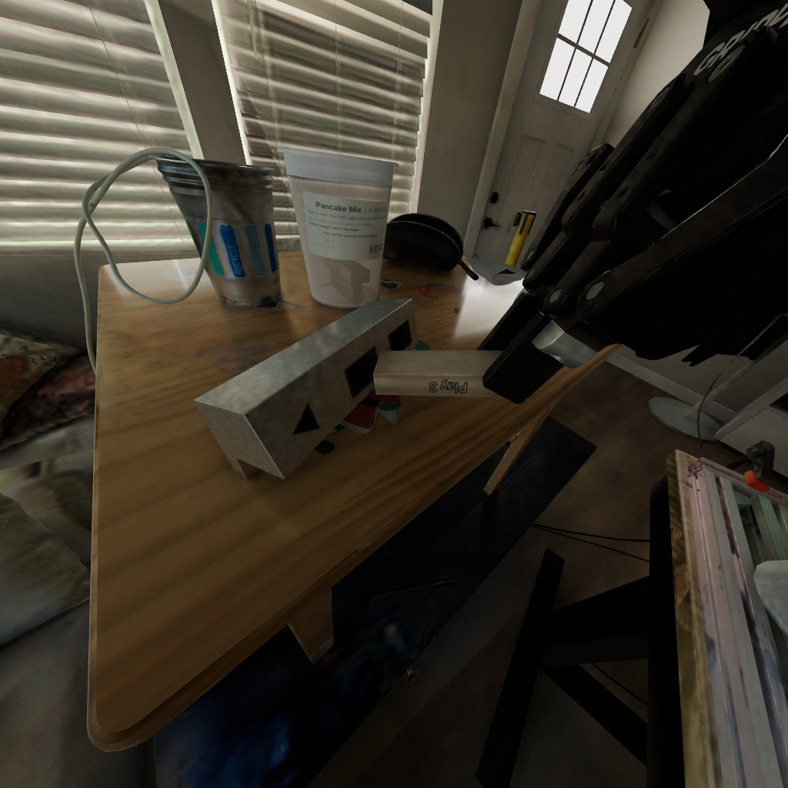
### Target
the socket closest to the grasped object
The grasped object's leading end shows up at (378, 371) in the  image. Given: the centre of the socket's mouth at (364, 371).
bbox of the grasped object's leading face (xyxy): [372, 350, 383, 395]
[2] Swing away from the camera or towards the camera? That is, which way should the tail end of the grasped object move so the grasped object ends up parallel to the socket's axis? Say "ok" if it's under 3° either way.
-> towards
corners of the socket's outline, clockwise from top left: (346, 370), (373, 348), (379, 372), (354, 395)
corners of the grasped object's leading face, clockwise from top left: (381, 350), (383, 370), (375, 395), (372, 373)
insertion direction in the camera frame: [-0.86, -0.13, 0.49]
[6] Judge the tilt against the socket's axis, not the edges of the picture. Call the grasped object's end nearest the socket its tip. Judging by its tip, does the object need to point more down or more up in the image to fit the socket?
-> up
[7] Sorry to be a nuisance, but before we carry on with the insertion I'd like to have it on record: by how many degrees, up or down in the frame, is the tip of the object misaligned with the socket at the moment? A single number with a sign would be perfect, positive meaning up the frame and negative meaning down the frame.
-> -5°
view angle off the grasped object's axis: 77°
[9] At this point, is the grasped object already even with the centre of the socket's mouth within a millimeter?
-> no
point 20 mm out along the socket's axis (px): (394, 374)
